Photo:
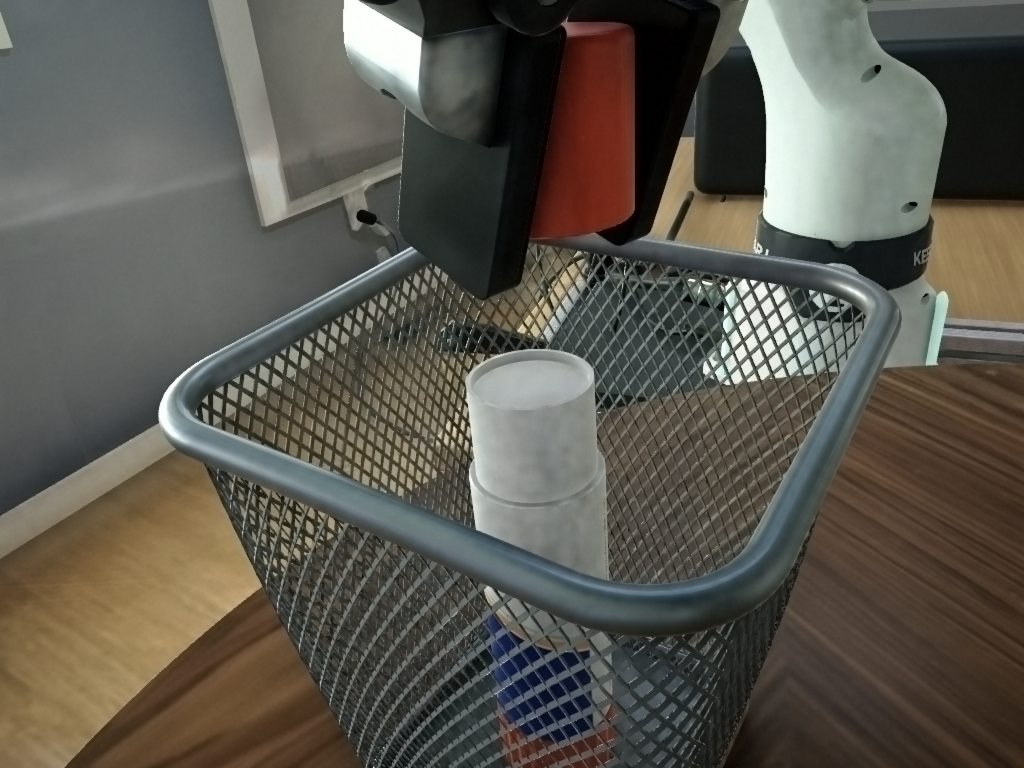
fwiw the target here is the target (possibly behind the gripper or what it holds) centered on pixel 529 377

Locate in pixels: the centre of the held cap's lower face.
(547, 212)
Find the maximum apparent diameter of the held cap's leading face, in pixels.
172
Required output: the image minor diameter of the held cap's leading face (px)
49
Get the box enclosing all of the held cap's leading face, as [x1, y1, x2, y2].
[462, 190, 634, 239]
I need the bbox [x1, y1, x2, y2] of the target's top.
[466, 348, 593, 410]
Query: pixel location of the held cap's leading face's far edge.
(544, 190)
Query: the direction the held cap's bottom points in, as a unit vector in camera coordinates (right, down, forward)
[0.07, 0.88, 0.47]
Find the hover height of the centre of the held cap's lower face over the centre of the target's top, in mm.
30.7
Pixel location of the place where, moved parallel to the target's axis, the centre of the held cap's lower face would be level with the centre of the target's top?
(558, 385)
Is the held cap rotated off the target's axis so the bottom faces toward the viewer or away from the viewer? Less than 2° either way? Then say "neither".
neither
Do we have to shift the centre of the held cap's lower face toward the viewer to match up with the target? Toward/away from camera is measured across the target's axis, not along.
No
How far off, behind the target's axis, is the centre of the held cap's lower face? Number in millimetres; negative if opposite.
-3.7
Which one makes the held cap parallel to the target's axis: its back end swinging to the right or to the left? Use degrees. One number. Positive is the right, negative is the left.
-1
